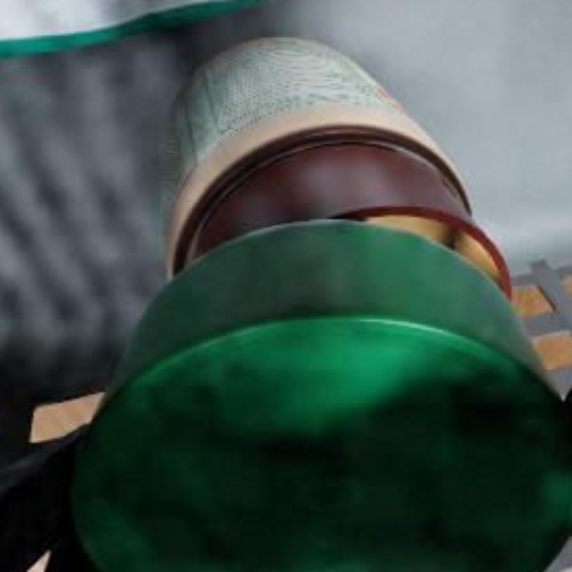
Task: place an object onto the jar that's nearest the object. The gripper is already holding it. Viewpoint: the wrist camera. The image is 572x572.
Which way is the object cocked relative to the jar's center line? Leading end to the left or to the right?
Right
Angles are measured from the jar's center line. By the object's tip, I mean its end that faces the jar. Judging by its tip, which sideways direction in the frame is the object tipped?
Right
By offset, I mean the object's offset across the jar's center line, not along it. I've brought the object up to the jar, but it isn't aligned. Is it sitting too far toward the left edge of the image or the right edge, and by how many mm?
The left edge, 9.0 mm
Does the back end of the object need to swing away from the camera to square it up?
Yes
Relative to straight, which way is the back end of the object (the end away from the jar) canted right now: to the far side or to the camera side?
Camera side
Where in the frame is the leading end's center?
[335, 410]
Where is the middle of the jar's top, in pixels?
[366, 350]
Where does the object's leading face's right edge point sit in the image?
[532, 357]
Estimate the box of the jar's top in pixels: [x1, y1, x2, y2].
[201, 205, 512, 451]
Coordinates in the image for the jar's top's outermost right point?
[513, 291]
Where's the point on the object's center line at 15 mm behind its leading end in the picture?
[337, 478]
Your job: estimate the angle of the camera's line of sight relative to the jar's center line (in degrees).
47
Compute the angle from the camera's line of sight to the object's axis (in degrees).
41
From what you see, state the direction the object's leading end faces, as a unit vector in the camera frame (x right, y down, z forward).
[-0.08, -0.57, 0.82]
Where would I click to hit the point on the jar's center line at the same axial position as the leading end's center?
[387, 397]
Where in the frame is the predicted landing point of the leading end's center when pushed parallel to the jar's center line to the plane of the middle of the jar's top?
[318, 361]
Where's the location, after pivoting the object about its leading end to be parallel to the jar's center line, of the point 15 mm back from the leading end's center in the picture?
[362, 486]
